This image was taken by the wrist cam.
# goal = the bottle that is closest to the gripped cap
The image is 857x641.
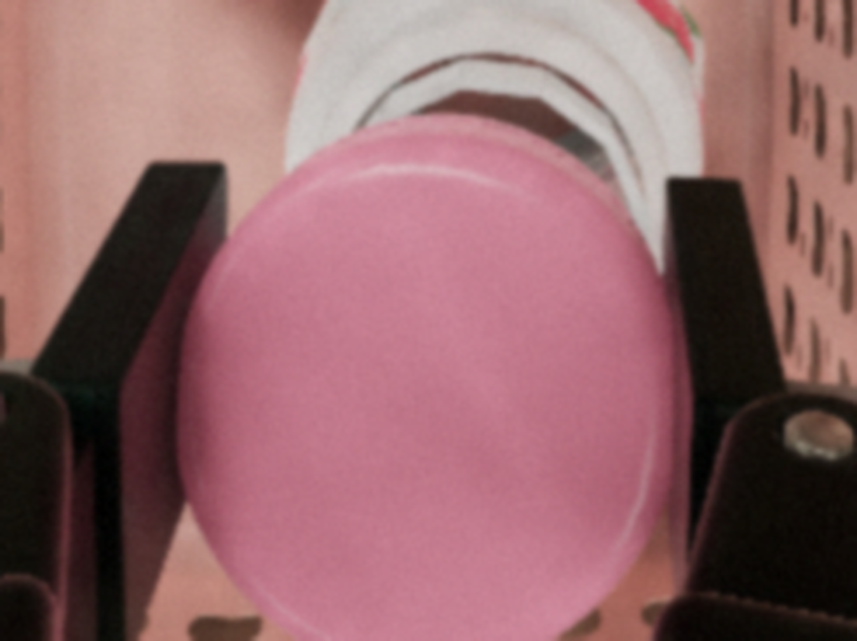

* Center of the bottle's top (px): [484, 245]
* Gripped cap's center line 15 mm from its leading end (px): [427, 401]
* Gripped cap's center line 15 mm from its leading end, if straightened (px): [427, 416]
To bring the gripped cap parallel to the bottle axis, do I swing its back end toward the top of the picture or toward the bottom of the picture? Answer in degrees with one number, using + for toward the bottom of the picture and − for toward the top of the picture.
4
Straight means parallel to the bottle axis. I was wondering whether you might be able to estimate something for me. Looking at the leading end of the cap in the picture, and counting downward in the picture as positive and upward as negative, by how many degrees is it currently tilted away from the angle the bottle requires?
+4°
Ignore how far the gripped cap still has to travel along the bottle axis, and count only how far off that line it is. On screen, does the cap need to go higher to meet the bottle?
Yes
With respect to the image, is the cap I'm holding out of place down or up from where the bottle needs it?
down
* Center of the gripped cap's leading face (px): [439, 356]
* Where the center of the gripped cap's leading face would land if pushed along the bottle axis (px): [458, 261]
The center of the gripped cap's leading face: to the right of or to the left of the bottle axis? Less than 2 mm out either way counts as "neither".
Left
